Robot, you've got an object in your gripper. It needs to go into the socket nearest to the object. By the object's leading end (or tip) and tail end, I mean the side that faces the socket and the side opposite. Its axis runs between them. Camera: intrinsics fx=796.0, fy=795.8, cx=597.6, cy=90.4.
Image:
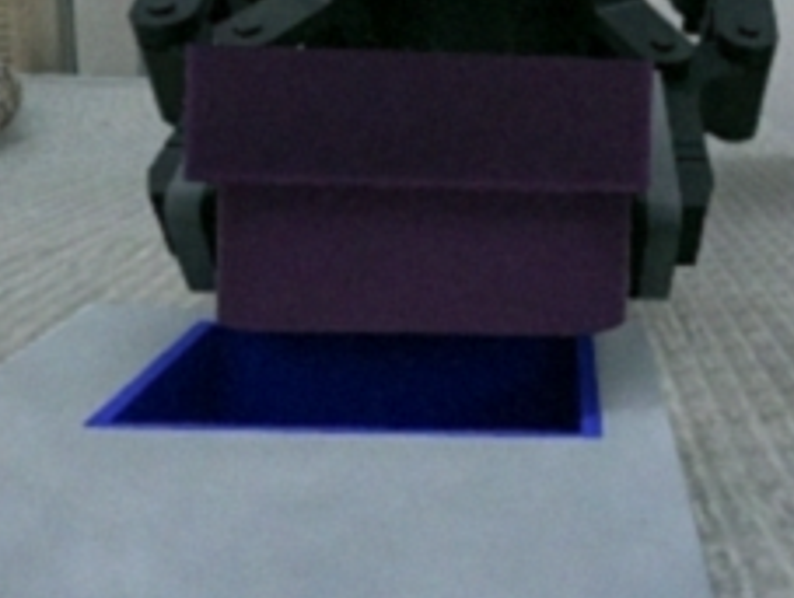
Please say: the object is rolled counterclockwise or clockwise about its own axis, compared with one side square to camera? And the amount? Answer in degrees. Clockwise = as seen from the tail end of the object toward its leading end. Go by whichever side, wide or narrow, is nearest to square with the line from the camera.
clockwise, 7.5°
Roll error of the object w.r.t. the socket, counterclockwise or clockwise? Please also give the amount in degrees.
counterclockwise, 0.9°
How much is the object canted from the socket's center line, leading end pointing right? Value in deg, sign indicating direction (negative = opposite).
-0.4
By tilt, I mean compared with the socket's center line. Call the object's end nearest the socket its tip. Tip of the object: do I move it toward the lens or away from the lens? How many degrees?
Away from the lens, 5.6°
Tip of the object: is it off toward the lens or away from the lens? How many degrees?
Toward the lens, 5.6°
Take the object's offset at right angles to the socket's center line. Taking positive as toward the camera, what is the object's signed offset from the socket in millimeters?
+2.0 mm
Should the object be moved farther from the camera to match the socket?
Yes
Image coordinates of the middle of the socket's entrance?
[375, 372]
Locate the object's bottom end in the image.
[431, 304]
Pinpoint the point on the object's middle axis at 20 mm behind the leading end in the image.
[435, 176]
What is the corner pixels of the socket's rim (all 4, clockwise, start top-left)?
[107, 422], [212, 323], [577, 334], [582, 433]
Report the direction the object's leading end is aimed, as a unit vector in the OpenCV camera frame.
[-0.03, 1.00, 0.02]
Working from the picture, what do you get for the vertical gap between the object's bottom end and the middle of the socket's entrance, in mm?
11.5 mm
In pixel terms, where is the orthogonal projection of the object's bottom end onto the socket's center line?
[377, 302]
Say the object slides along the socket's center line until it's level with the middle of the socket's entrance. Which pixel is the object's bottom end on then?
[429, 374]
